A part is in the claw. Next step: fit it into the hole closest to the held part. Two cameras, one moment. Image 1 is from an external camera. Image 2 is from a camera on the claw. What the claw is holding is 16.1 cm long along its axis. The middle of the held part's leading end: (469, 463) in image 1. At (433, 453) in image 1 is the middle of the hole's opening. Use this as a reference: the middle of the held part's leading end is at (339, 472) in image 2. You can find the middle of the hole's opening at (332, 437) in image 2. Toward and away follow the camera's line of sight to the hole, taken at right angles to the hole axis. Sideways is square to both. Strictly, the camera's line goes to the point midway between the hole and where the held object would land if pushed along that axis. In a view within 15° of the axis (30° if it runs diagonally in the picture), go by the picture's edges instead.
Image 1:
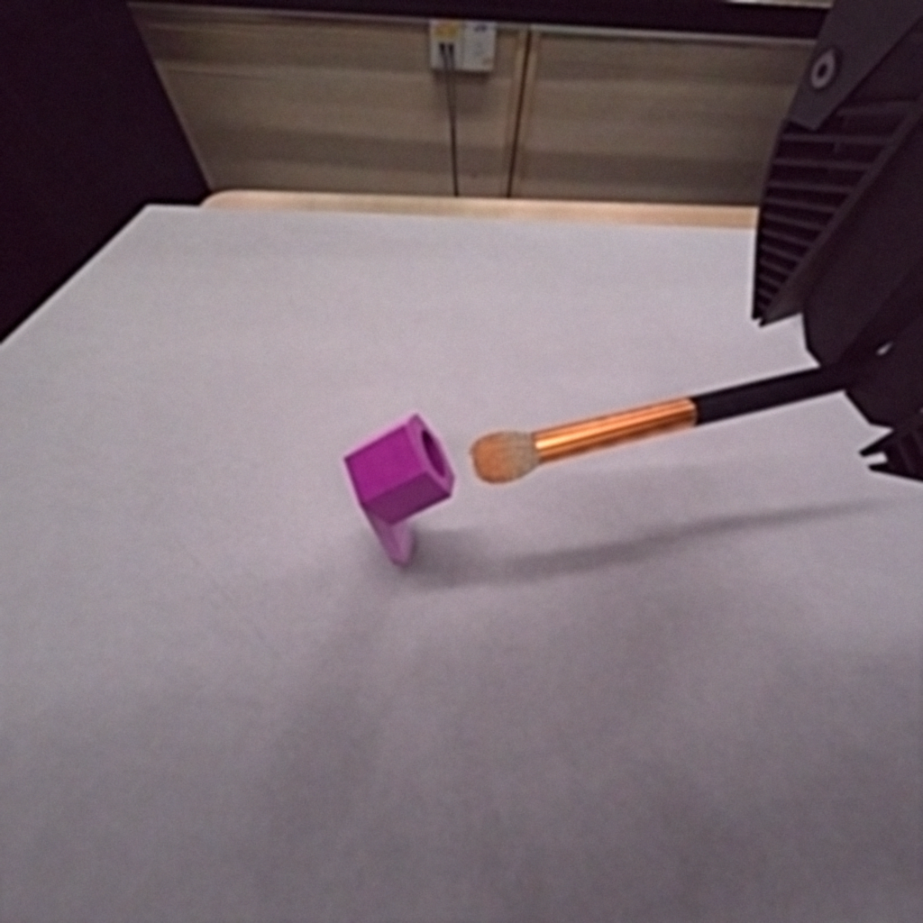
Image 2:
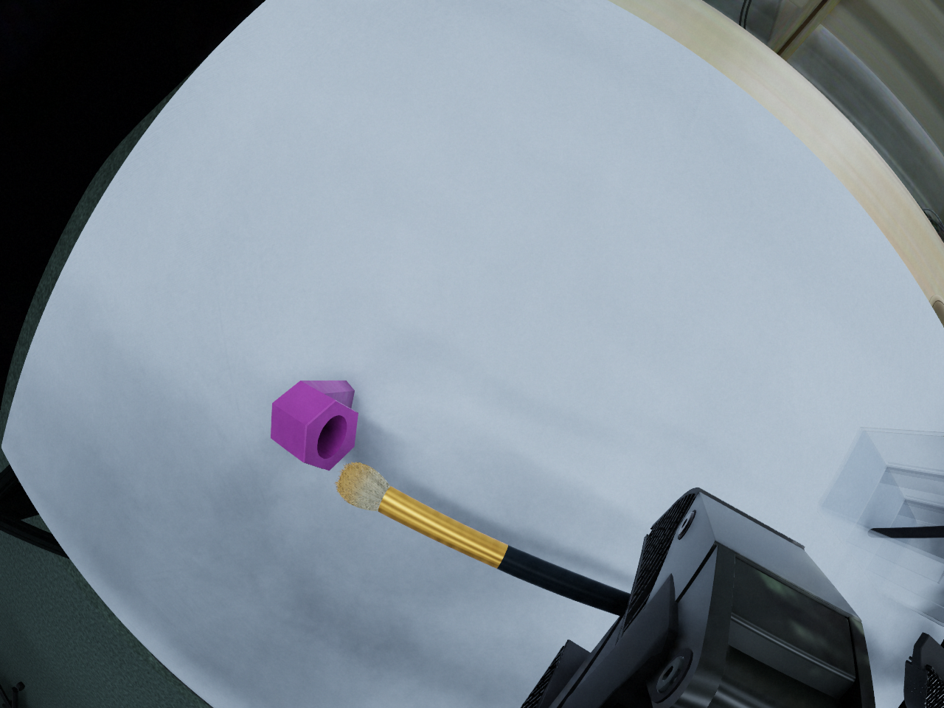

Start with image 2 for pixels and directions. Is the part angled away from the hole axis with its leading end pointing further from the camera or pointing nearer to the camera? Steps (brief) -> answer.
If it were straight, the part would be seen about 52° from end-on
It's seen about 71° from end-on
Its tail end leans 71 - 52 = 19° further from the camera, so its leading end points nearer to the camera
=> nearer
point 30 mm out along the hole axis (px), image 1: (544, 395)
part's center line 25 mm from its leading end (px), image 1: (573, 439)
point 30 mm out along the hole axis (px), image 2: (408, 481)
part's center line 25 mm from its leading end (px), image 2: (415, 514)
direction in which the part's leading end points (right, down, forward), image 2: [-0.90, -0.40, 0.17]
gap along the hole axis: 7.9 mm
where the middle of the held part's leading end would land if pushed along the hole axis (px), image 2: (322, 461)
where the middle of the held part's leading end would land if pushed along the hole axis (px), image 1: (439, 478)
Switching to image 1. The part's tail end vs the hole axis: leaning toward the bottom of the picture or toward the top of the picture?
down
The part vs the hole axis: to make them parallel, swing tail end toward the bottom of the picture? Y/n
no
